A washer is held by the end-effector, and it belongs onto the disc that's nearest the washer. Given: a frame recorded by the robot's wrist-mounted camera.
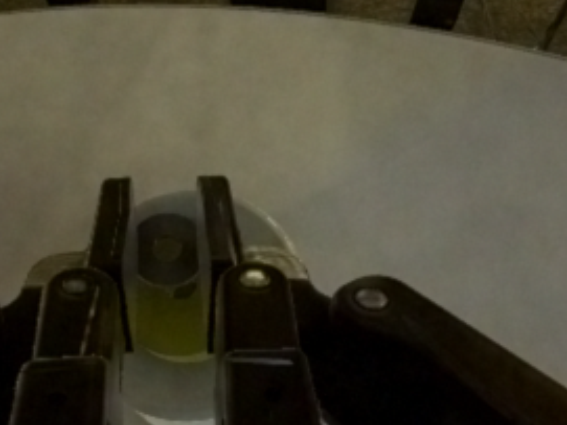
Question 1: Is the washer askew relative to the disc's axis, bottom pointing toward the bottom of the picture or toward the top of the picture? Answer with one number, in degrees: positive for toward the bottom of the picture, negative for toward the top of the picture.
5
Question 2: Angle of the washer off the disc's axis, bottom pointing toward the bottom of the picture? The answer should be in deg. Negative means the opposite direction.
5
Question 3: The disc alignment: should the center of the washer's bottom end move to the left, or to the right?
Right
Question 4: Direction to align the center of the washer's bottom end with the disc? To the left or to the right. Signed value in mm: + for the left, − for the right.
-2.0
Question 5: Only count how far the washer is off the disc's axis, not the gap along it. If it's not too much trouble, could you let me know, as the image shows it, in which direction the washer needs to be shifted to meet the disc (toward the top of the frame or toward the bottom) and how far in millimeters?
Toward the bottom of the frame, 6.3 mm
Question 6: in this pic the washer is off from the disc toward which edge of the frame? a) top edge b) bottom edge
a
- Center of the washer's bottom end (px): (167, 251)
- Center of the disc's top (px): (180, 284)
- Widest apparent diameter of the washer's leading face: 78 px
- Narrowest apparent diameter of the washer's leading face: 72 px
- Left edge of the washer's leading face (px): (127, 251)
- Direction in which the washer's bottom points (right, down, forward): [0.02, 0.34, 0.94]
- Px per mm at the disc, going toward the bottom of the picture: 3.9
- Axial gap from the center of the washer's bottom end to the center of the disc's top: 7.2 mm
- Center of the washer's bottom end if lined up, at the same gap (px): (175, 276)
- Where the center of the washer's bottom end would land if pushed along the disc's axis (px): (172, 260)
